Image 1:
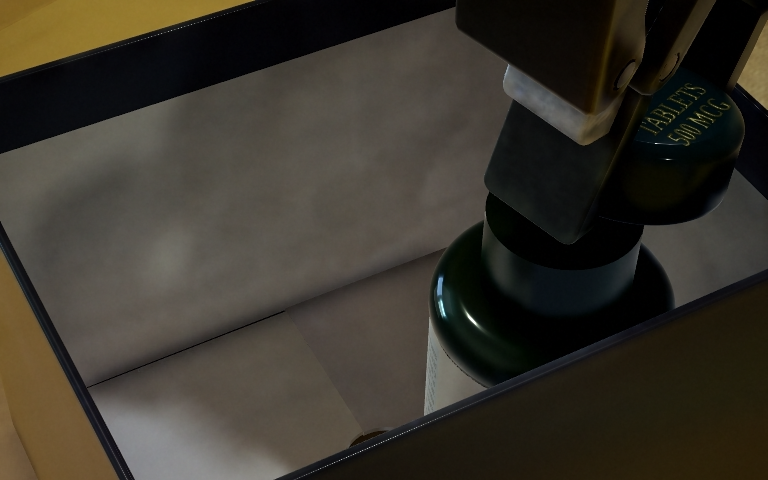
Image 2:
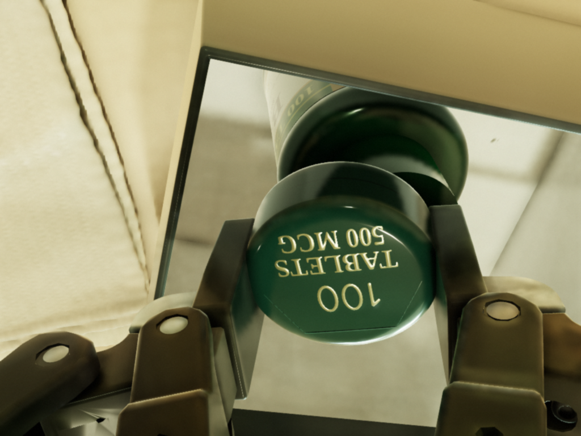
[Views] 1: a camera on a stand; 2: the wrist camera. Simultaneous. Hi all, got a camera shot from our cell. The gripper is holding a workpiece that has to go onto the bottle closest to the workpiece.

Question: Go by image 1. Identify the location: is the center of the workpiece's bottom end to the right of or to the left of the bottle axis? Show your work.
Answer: Leading end at [625, 168], bottle at [564, 212]
Gap along the axis ≈ 5.4 mm
Pushed straight on, it lands at [621, 189]
Its miss has a component of 52.2 px to the right
Scale that way ≈ 5.18 px/mm
Offset = 52.2 / 5.18 = 10.1 mm
Answer: right
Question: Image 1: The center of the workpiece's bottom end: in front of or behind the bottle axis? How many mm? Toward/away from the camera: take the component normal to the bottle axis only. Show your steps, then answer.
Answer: Image 1: leading end at [625, 168], bottle at [564, 212]
Image 2: leading end at [343, 235], bottle at [394, 229]
Let g be the gap along the axis, d the offset away from image 1's camera, and s the offset to the right in image 1
s ≈ 10.1 mm
In image 1 it looks 9.9 mm out along the axis: 0.72 g + 0.69 d - 0.02 s = 9.9
In image 2 it looks -10.9 mm across the axis (right is positive): -0.97 d - 0.22 s = -10.9
Solving: g = 5.5 mm, d = 8.9 mm
Answer: behind, 8.9 mm
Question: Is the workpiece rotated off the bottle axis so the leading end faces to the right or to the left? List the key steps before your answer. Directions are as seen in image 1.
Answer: Leading end at [625, 168]
10 mm back along its center line: [636, 124]
If it were straight, that would be at [632, 130]
The difference has a component of 3.3 px to the right
At about 5.34 px/mm, that's 3.3 / 5.34 = 0.6 mm
Its tail end leans asin(0.6 / 10) = 3° that way, so its leading end points to the left
Answer: left
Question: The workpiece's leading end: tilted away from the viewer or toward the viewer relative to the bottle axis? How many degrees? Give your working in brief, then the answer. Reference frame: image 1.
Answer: If it were straight, the workpiece would be seen about 48° from end-on
It's seen about 59° from end-on
Its tail end leans 59 - 48 = 11° away from the viewer, so its leading end points toward the viewer
Answer: toward, 11°
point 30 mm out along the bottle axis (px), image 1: [582, 92]
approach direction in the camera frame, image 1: [-0.02, 0.70, 0.72]
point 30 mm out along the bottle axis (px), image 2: [429, 318]
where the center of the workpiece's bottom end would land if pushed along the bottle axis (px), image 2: [339, 221]
